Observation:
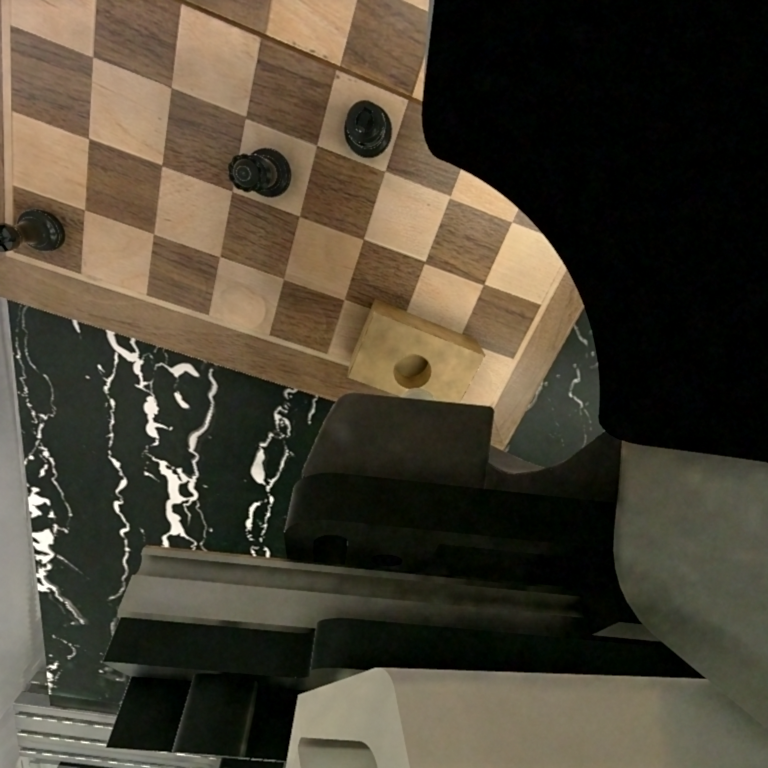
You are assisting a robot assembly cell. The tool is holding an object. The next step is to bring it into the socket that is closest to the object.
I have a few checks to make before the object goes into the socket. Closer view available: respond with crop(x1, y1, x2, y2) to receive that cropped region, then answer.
crop(340, 310, 450, 420)
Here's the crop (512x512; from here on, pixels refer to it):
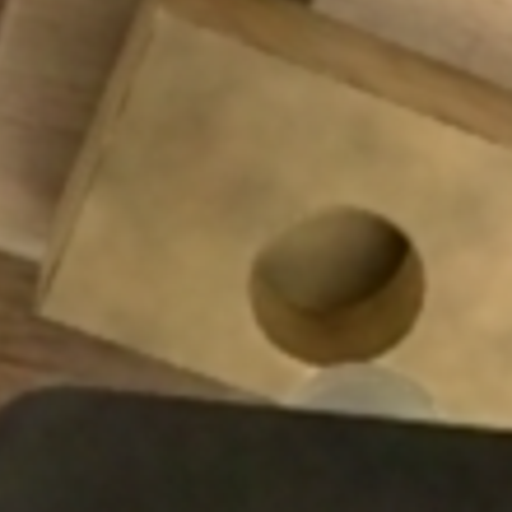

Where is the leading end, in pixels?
(358,448)

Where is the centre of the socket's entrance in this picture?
(337,288)

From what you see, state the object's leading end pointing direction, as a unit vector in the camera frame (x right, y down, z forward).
[-0.01, -0.31, 0.95]

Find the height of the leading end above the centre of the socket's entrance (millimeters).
30.7 mm

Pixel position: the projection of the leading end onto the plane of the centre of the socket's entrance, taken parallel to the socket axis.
(336,305)

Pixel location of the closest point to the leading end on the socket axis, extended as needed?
(360,429)

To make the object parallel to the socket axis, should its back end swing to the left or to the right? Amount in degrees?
Left, 1 deg
